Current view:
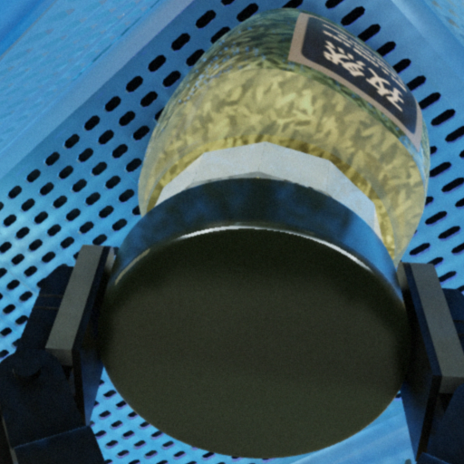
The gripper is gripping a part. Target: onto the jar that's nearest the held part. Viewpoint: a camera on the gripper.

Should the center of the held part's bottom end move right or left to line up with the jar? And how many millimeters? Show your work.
Leading end at (251, 298), jar at (257, 280)
Gap along the axis ≈ 6.3 mm
Pushed straight on, it lands at (254, 281)
Its miss has a component of 2.0 px left
Scale that way ≈ 4.36 px/mm
Offset = 2.0 / 4.36 = 0.5 mm
So: Right, 0.5 mm

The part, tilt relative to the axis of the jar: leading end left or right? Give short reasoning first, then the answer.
Leading end at (251, 298)
10 mm back along its center line: (250, 328)
If it were straight, that would be at (245, 327)
The difference has a component of 5.8 px right
At about 4.73 px/mm, that's 5.8 / 4.73 = 1.2 mm
Its tail end leans asin(1.2 / 10) = 7° that way, so its leading end points left
So: Left

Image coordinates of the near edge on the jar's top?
(279, 175)

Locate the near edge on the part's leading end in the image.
(276, 177)

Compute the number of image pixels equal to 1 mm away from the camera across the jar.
3.4

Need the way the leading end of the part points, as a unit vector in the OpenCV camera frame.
[0.12, -0.48, 0.87]
